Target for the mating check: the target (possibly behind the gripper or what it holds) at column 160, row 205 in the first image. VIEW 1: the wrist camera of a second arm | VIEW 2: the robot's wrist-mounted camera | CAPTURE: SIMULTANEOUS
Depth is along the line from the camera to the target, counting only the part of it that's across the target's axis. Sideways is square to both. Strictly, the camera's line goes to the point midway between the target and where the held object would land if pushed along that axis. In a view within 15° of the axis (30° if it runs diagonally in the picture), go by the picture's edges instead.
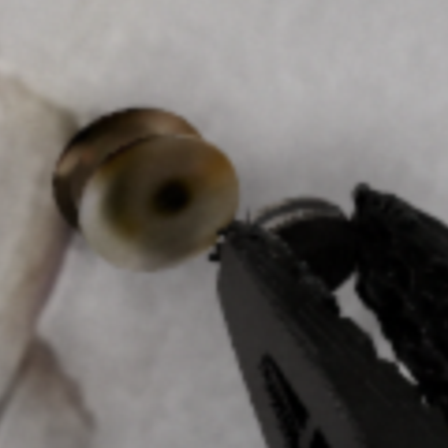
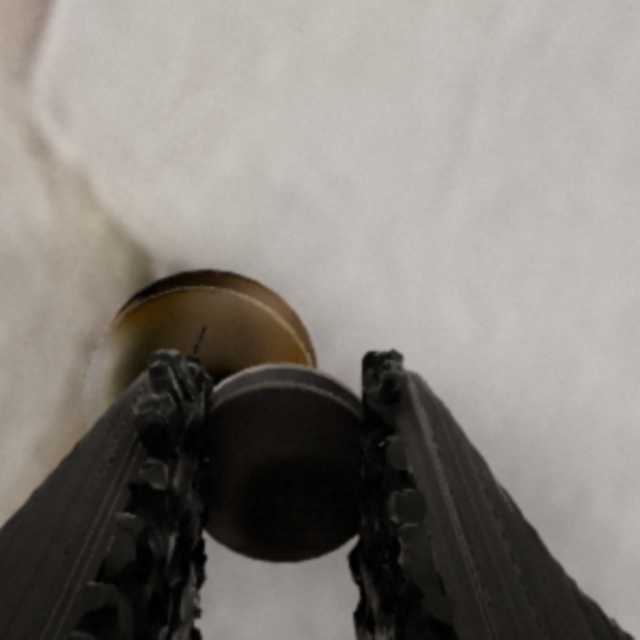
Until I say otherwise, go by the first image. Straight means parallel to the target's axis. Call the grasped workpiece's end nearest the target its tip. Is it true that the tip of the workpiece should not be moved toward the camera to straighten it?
Yes
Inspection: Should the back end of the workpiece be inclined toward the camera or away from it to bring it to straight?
The back end should be inclined 9° toward the camera.
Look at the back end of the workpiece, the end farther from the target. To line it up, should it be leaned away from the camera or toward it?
Toward it
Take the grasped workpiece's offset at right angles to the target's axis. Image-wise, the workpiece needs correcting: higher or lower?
Lower
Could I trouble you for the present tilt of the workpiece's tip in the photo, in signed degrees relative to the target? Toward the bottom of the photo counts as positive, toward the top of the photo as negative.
-5°
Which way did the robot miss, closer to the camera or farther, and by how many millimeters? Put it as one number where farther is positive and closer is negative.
+2.8 mm
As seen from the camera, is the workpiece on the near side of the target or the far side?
far
